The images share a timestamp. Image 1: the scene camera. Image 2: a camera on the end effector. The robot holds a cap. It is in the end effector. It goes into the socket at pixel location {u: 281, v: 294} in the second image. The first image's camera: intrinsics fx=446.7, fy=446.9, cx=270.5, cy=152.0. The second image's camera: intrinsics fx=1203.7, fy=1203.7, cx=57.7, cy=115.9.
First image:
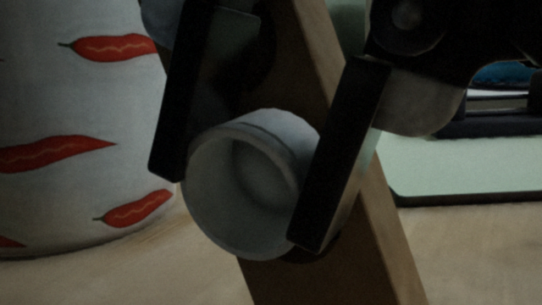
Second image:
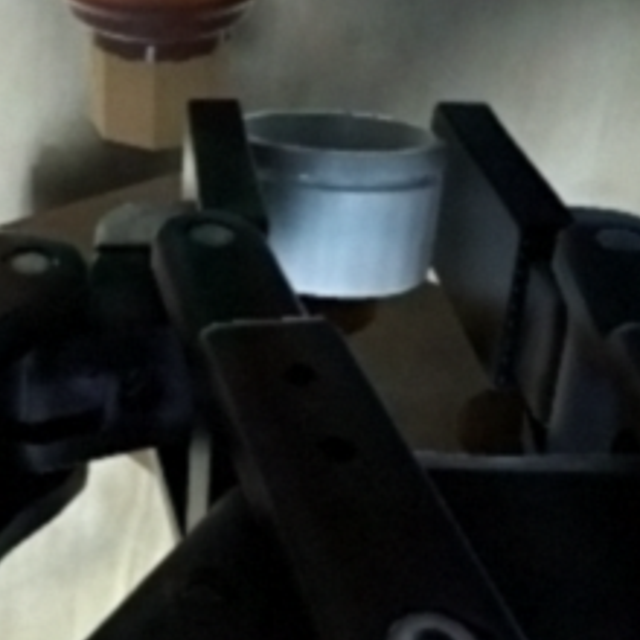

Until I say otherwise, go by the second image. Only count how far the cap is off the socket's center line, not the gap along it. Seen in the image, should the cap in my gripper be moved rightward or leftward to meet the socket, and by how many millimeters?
Leftward, 6 mm
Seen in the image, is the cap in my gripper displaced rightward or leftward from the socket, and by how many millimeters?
Rightward, 6 mm
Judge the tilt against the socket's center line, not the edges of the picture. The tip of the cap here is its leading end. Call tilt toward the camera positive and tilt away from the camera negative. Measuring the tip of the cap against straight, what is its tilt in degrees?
+8°
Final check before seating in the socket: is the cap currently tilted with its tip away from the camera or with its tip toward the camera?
It is tilted with its tip 8° toward the camera.
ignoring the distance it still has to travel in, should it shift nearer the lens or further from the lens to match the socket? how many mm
further from the lens, 19 mm
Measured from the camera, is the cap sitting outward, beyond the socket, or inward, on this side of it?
Inward
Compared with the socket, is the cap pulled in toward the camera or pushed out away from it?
Pulled in
